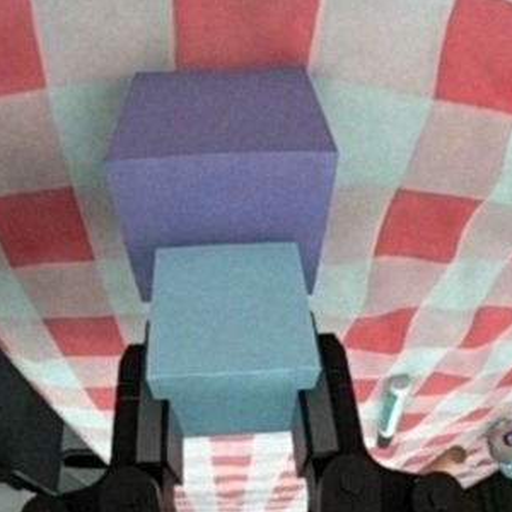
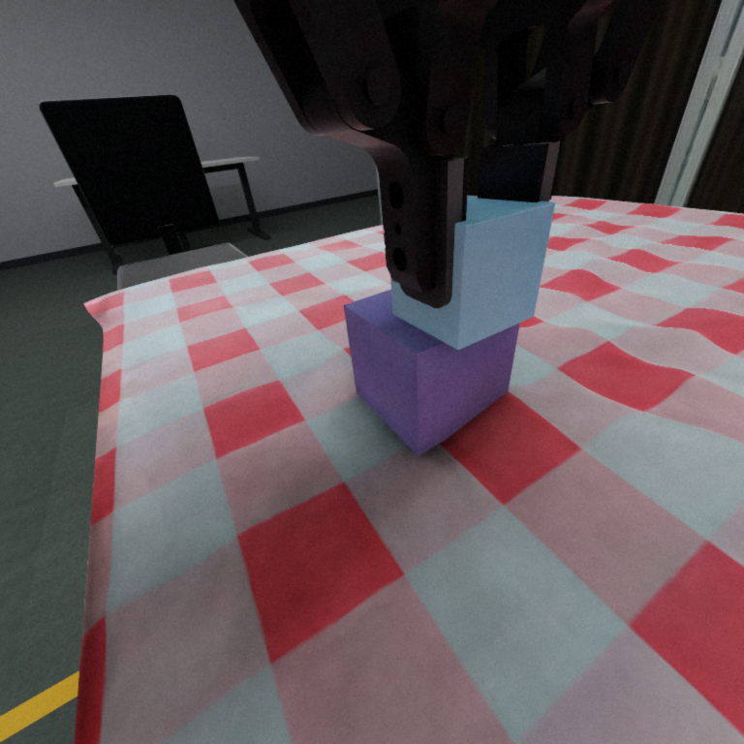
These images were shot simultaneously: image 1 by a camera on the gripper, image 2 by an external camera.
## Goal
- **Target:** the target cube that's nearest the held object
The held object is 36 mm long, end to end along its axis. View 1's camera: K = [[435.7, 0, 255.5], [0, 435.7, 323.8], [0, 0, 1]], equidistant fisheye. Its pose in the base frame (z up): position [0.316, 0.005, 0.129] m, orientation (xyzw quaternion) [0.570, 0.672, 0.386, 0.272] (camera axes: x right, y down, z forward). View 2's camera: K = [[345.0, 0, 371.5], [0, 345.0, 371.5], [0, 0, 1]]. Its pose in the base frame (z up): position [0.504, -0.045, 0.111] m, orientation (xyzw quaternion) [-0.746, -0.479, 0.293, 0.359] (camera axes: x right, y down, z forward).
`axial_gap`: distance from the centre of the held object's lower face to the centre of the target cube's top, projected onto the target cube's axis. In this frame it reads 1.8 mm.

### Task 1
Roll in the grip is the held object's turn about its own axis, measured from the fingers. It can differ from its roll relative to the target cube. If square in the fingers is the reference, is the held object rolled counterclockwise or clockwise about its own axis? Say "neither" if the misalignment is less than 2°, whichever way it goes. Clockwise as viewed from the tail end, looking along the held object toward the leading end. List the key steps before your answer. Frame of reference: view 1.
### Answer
Across its leading end, its midline runs from [165, 292] to [290, 286]
Square in the fingers, that would run from [165, 293] to [290, 285]
So it's rolled about 1° clockwise
Final answer: neither
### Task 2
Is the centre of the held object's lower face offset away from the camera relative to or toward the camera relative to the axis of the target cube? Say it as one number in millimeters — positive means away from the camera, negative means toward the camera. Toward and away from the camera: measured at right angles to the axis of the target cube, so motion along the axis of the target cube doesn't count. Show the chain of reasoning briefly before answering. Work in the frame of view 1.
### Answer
View 1: leading end at [228, 289], target cube at [224, 239]
View 2: leading end at [460, 315], target cube at [427, 305]
Let g be the gap along the axis, d the offset away from view 1's camera, and s the offset to the right in view 1
s ≈ 0.4 mm
In view 1 it looks 13.7 mm out along the axis: 0.71 g + 0.71 d = 13.7
In view 2 it looks -3.9 mm out along the axis: 0.91 g - 0.32 d + 0.26 s = -3.9
Solving: g = 1.8 mm, d = 17.5 mm
Final answer: +17.5
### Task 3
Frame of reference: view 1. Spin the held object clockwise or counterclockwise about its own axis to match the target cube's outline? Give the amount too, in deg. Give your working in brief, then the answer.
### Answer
Across its leading end, its midline runs from [165, 292] to [290, 286]
Matched to the target cube, that would run from [165, 292] to [290, 285]
So it's rolled about 0°
Final answer: 0°
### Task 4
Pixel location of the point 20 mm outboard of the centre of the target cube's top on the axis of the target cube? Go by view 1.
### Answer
[226, 304]
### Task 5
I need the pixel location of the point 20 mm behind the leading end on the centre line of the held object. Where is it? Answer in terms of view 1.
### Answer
[231, 351]
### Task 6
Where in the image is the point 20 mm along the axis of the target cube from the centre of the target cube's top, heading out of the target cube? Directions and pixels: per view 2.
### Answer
[427, 255]
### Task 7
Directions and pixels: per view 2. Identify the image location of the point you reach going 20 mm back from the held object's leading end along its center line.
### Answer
[463, 259]
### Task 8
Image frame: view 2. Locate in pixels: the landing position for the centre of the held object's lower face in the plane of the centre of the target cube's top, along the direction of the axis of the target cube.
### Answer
[459, 320]
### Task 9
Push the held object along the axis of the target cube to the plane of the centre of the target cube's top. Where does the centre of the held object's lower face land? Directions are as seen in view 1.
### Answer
[227, 283]
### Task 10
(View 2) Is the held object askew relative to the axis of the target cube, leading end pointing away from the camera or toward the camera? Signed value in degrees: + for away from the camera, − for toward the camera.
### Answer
-1
